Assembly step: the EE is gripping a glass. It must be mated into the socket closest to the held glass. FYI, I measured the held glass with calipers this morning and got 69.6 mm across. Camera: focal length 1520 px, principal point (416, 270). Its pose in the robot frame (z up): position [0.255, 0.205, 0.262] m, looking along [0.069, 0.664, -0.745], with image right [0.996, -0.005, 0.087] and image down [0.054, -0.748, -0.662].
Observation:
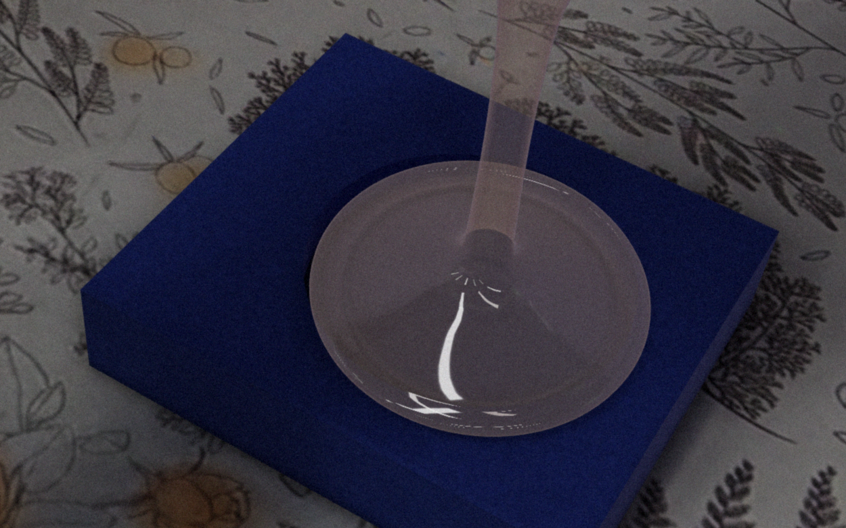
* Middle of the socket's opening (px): (471, 271)

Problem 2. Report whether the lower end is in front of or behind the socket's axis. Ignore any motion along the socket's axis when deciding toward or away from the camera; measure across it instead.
In front
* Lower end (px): (480, 294)

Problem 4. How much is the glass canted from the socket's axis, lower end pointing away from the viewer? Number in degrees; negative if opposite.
+3.5

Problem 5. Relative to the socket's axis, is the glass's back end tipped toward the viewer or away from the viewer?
Toward

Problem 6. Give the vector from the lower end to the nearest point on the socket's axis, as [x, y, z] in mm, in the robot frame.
[-1.1, 9.3, 0.0]
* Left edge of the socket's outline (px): (306, 242)

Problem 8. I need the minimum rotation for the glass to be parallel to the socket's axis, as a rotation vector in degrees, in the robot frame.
[-3, 1, 0]
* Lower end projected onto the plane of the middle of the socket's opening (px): (478, 305)

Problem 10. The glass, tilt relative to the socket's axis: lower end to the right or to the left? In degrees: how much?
Right, 0.4°

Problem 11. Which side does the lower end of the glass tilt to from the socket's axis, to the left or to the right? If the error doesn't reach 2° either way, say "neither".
neither

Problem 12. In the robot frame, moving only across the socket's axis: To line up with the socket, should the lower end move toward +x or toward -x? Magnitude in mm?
-x, 1.1 mm
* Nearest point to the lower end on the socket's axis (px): (473, 260)
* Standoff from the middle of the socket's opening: 3.5 mm
